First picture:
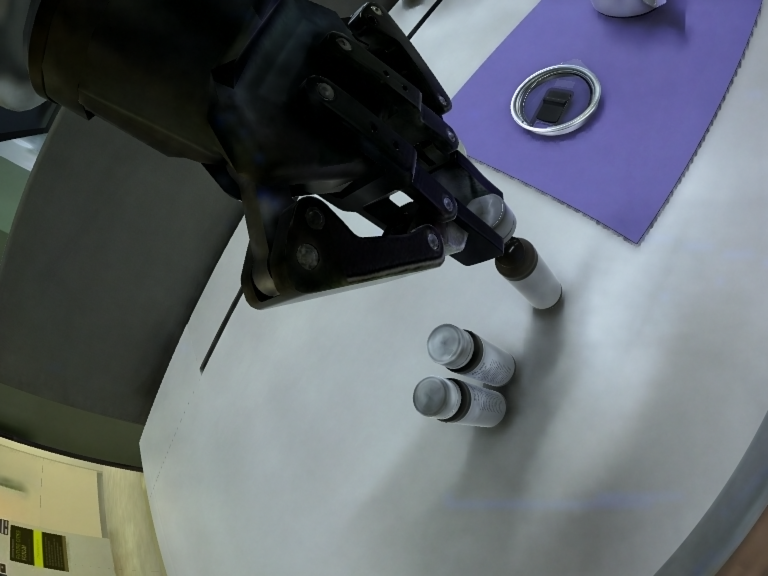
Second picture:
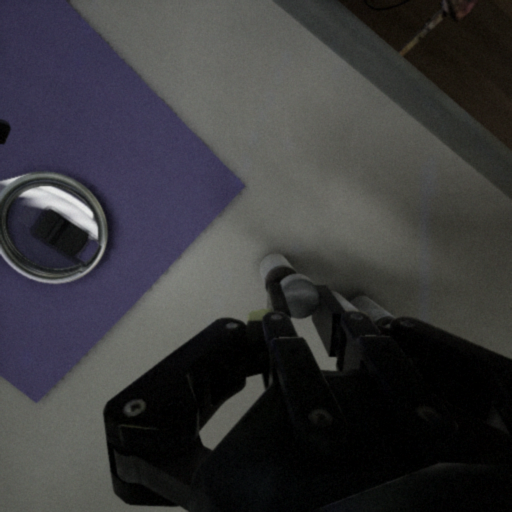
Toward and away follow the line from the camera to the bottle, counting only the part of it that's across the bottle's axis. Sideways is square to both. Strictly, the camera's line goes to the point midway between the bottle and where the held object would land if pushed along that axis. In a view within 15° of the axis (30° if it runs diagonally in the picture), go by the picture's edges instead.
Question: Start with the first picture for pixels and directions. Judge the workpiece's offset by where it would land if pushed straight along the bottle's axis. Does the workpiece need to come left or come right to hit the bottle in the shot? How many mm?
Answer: Left, 2.9 mm
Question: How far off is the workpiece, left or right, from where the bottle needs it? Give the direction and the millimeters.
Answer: 2.9 mm right
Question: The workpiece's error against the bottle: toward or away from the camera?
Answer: Toward
